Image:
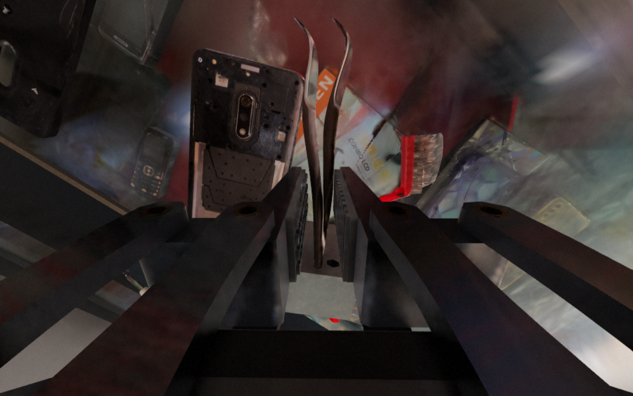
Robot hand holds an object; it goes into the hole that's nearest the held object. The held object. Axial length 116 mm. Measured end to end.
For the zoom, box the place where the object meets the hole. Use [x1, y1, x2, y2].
[270, 200, 370, 300]
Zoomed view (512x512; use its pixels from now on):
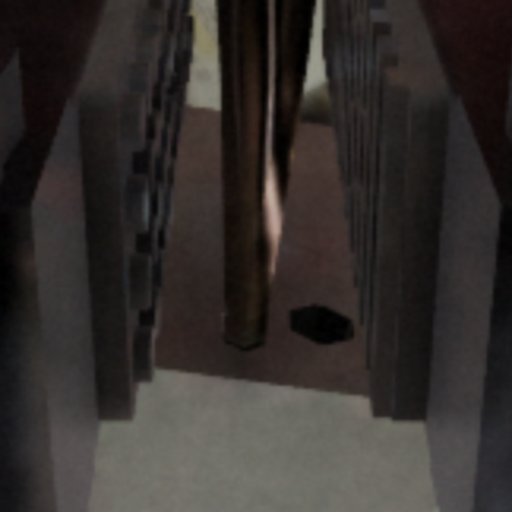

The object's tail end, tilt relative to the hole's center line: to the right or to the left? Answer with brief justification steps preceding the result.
Leading end at (244, 337)
30 mm back along its center line: (254, 88)
If it were straight, that would be at (290, 92)
The difference has a component of 35.7 px to the left
At about 9.87 px/mm, that's 35.7 / 9.87 = 3.6 mm
Its tail end leans asin(3.6 / 30) = 7° that way, so its leading end points to the right
Final answer: Left

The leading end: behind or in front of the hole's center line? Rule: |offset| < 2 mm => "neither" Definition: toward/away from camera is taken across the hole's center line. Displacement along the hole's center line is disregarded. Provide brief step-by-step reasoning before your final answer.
Leading end at (244, 337), hole at (321, 324)
Gap along the axis ≈ 1.5 mm
Pushed straight in, it lands at (242, 348)
Its miss has a component of 40.8 px toward the viewer
Scale that way ≈ 5.41 px/mm
Offset = 40.8 / 5.41 = 7.5 mm
Final answer: In front
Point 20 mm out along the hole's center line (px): (353, 173)
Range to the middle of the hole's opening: 13.5 cm
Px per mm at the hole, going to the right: 8.7
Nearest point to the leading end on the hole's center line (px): (323, 313)
